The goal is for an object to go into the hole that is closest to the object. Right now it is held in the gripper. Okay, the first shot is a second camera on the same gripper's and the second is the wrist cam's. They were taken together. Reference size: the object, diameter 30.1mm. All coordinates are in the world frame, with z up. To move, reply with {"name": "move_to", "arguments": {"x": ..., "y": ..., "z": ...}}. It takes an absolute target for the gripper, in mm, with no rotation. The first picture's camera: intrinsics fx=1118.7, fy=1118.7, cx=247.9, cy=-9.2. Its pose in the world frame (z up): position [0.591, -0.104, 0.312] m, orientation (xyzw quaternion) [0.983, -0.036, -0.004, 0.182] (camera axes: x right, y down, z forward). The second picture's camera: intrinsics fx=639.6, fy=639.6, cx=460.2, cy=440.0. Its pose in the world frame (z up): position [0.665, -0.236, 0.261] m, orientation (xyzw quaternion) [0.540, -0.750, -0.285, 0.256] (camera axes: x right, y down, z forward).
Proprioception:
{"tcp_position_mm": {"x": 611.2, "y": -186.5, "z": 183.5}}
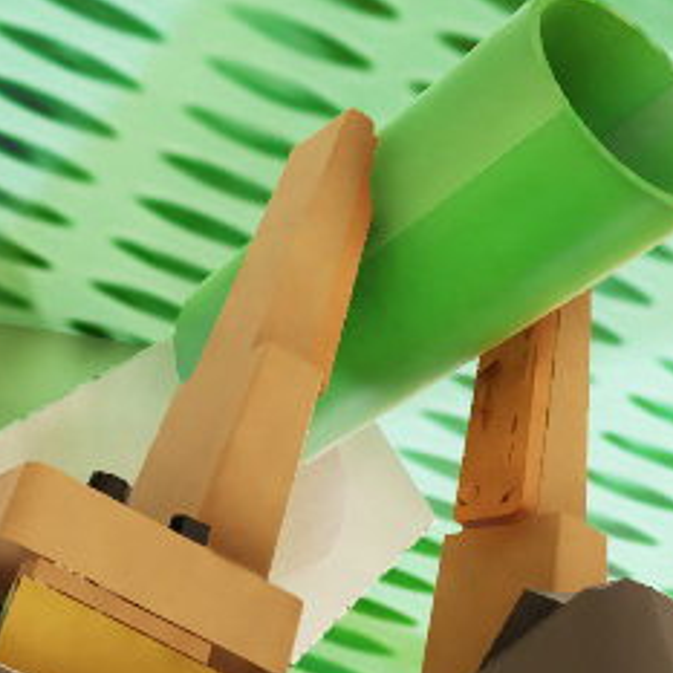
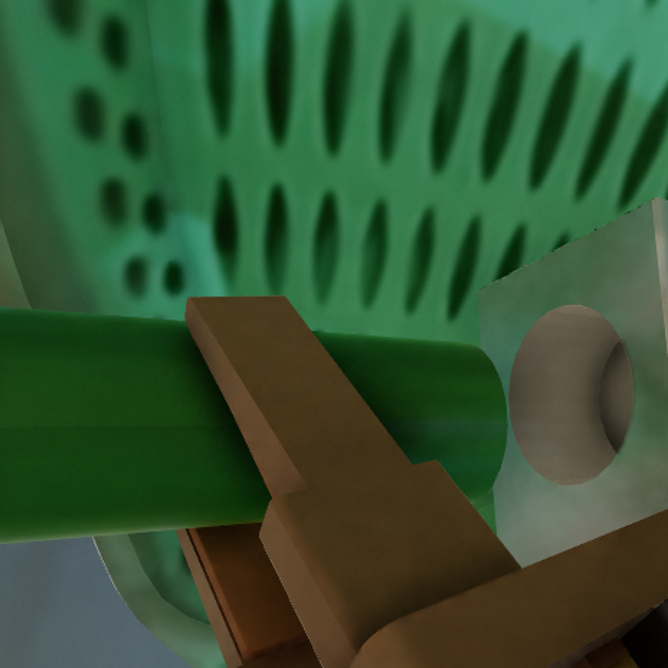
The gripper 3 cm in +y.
{"name": "move_to", "arguments": {"x": 611.2, "y": -156.5, "z": 183.5}}

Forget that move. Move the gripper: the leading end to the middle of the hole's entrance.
{"name": "move_to", "arguments": {"x": 610.4, "y": -206.5, "z": 182.7}}
